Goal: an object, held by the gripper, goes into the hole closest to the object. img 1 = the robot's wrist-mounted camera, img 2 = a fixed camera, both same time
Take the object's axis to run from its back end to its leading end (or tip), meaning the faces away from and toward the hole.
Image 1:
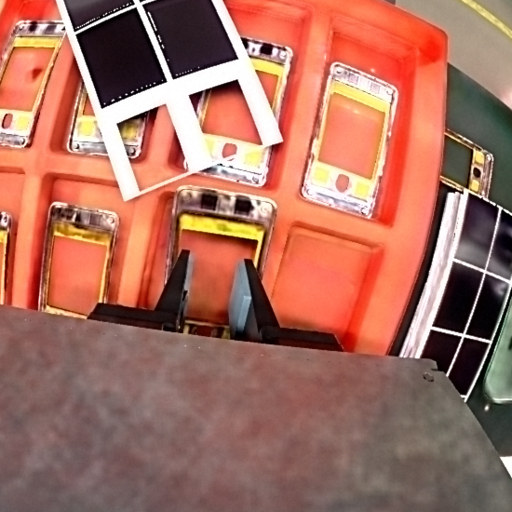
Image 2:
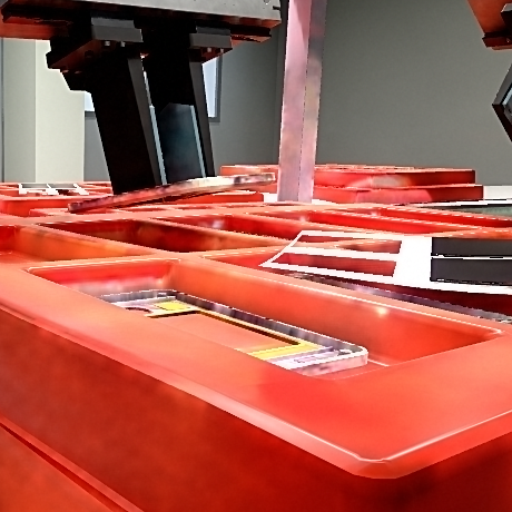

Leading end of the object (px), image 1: (212, 282)
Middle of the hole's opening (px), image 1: (191, 308)
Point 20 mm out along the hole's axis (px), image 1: (188, 318)
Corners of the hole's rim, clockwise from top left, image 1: (158, 189), (270, 213), (220, 407), (125, 387)
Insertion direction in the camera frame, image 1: [0.00, -0.24, 0.97]
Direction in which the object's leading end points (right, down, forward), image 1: [-0.01, -0.42, 0.91]
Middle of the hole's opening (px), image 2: (150, 233)
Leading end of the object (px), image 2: (165, 199)
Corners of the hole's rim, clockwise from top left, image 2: (32, 223), (130, 218), (292, 245), (179, 255)
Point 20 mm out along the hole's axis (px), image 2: (151, 193)
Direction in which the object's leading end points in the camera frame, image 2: [0.13, 0.99, 0.03]
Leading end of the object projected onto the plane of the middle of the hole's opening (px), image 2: (164, 239)
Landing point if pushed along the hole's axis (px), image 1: (212, 275)
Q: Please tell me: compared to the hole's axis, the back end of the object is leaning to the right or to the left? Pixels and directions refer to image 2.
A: Left
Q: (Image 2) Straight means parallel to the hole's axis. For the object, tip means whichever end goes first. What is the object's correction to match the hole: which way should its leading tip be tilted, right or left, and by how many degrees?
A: Left, 8.8 degrees
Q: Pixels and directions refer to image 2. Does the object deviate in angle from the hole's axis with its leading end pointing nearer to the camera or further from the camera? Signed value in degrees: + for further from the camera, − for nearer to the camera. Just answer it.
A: -6.5
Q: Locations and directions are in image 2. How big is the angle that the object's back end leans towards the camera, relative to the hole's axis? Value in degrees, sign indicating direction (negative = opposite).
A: -6.5
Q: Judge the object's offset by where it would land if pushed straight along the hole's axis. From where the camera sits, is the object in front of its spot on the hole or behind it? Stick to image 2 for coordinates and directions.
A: in front
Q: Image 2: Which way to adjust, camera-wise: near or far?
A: Far.
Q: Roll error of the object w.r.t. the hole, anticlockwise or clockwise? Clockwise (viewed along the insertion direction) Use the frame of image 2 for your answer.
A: Anticlockwise
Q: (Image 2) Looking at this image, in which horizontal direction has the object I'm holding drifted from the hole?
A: To the right.
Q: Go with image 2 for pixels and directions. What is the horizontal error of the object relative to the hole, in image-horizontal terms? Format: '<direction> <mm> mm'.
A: right 6.6 mm
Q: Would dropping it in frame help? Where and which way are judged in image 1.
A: Yes
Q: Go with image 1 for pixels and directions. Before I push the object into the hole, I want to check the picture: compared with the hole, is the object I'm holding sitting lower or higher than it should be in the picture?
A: higher
